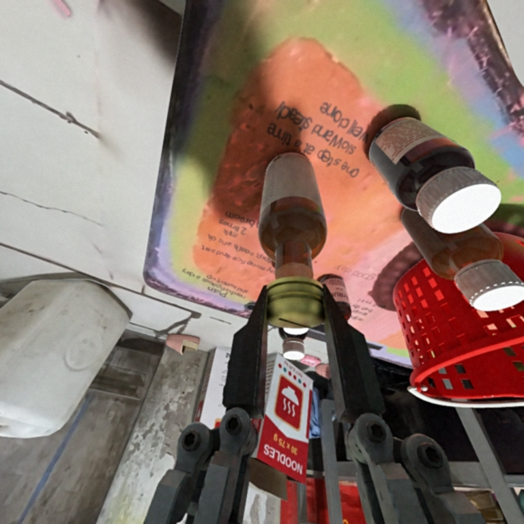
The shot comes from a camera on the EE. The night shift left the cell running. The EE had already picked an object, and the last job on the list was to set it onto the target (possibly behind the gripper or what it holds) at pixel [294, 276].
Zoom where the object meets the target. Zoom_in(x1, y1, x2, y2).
zoom_in(260, 250, 360, 350)
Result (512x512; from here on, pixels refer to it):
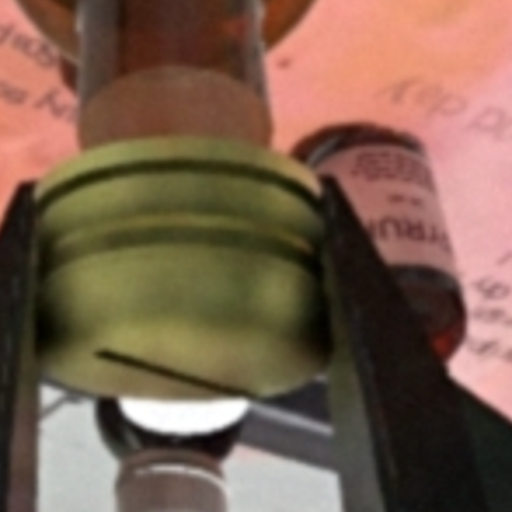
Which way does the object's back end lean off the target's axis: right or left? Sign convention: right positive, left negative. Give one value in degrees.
-1
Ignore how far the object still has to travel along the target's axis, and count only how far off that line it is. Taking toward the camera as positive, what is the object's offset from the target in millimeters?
1.6 mm
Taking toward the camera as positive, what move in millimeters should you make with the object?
-1.6 mm
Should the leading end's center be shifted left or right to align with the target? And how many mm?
Right, 0.2 mm
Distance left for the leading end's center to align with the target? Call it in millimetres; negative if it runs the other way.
-0.2
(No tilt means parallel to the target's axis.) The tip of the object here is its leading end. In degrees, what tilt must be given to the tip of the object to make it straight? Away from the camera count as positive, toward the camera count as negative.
+14°
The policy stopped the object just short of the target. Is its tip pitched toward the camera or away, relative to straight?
Its tip is pitched toward the camera.
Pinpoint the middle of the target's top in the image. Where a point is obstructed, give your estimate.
(174, 135)
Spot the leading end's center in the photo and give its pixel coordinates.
(175, 195)
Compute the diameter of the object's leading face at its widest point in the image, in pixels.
289 px
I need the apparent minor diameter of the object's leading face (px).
118 px
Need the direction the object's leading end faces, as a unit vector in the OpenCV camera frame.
[0.04, -0.86, 0.51]
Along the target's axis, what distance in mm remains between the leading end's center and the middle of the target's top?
9.9 mm
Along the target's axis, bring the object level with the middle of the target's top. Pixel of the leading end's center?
(171, 126)
